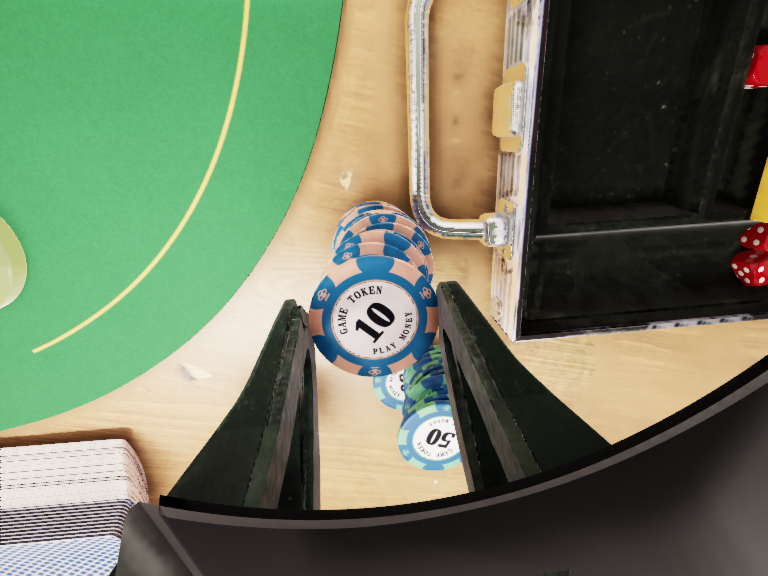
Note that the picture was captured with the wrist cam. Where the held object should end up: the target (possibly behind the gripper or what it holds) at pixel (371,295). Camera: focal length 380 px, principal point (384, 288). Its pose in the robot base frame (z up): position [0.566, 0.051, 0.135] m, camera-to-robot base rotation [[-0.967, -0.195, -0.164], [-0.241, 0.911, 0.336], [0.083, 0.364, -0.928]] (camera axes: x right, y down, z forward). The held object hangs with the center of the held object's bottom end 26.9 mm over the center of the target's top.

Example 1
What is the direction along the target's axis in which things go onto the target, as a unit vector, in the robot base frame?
[0.00, 0.00, -1.00]
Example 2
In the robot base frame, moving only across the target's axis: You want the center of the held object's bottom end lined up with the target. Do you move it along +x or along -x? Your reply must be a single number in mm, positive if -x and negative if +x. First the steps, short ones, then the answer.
Move right ≈ 0.0 mm, along [-0.94, -0.35, 0.00]
Move to the far side ≈ 3.9 mm, along [-0.35, 0.94, 0.00]
x: 0.0 × -0.94 + 3.9 × -0.35 = -1.4 mm
Answer: 1.4
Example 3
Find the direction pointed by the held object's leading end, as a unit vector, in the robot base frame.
[-0.01, 0.02, -1.00]
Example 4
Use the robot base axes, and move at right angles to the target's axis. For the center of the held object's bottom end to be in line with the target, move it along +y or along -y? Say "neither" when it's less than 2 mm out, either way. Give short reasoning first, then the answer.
Move right ≈ 0.0 mm, along [-0.94, -0.35, 0.00]
Move to the far side ≈ 3.9 mm, along [-0.35, 0.94, 0.00]
y: 0.0 × -0.35 + 3.9 × 0.94 = 3.7 mm
Answer: +y
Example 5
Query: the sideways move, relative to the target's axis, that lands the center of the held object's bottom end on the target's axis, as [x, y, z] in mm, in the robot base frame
[-1.4, 3.6, 0.0]
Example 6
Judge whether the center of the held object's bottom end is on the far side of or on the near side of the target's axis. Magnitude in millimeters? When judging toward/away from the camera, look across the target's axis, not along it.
3.9 mm to the near side
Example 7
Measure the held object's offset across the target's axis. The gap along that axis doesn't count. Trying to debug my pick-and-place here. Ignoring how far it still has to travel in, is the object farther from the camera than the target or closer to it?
Closer
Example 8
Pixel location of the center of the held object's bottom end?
(374, 316)
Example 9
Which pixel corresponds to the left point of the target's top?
(318, 302)
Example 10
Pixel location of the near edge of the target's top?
(364, 244)
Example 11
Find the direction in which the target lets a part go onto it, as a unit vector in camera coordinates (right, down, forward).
[-0.08, -0.36, 0.93]
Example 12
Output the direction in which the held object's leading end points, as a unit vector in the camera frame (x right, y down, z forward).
[-0.08, -0.34, 0.94]
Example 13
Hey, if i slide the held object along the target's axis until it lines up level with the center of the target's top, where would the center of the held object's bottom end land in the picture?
(370, 285)
